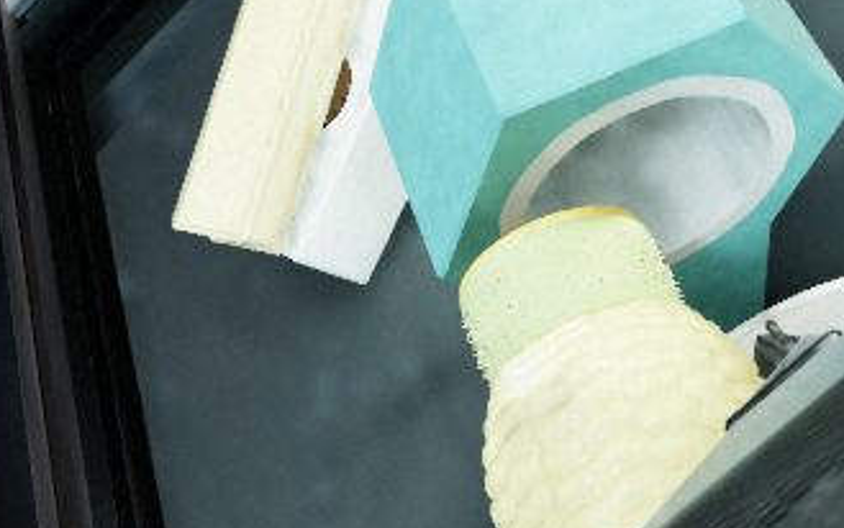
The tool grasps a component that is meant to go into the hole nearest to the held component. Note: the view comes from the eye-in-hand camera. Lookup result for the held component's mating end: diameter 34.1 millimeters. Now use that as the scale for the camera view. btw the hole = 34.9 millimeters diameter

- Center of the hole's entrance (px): x=650, y=190
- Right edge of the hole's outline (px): x=772, y=131
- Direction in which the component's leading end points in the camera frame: [-0.37, -0.80, 0.47]
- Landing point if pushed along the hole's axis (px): x=534, y=226
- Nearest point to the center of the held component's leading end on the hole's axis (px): x=670, y=228

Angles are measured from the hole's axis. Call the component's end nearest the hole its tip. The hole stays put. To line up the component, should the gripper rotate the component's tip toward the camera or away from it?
Rotate the tip 3° away from the camera.

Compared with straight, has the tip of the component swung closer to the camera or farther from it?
closer

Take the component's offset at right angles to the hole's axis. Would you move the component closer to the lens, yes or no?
No

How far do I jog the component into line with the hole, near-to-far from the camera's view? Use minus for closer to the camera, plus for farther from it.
+5 mm

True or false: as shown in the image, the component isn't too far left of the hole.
False

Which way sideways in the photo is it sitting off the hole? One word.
left
